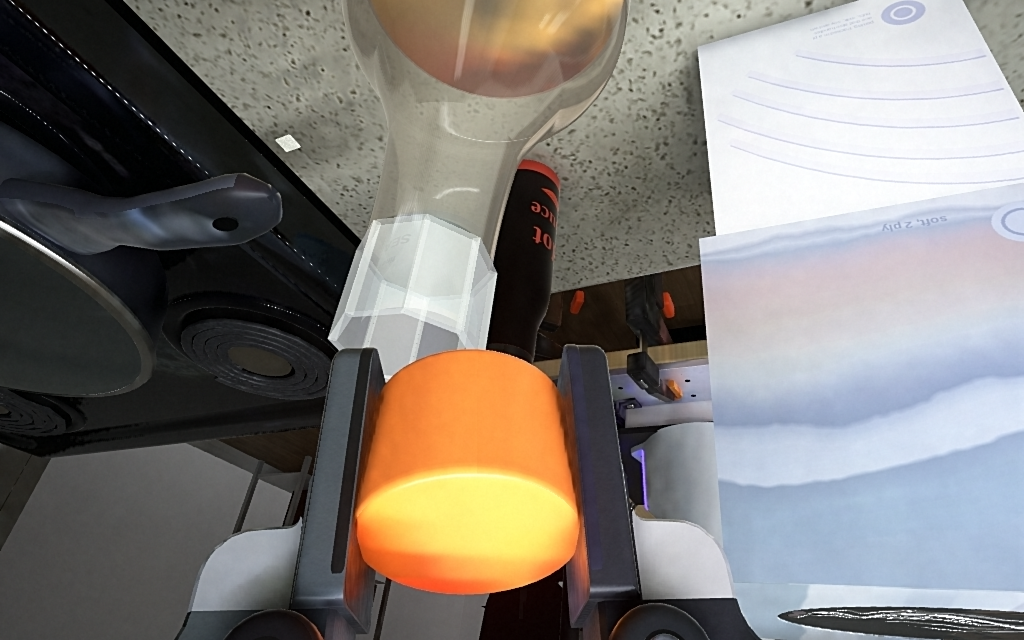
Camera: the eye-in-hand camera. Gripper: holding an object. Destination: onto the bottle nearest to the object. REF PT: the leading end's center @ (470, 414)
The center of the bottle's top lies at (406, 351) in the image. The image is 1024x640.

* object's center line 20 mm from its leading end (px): (468, 525)
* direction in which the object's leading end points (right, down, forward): [-0.04, -0.65, 0.76]
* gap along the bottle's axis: 7.8 mm
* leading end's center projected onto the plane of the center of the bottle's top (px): (477, 372)
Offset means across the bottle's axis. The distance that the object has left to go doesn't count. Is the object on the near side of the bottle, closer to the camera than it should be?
No
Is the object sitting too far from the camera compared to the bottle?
Yes
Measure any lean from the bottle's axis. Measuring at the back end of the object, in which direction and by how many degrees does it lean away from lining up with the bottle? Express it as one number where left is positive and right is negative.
-5°
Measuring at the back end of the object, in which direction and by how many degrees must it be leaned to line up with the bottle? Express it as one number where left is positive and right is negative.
+5°
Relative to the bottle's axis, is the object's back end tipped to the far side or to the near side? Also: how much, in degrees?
near side, 18°
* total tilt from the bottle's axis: 18°
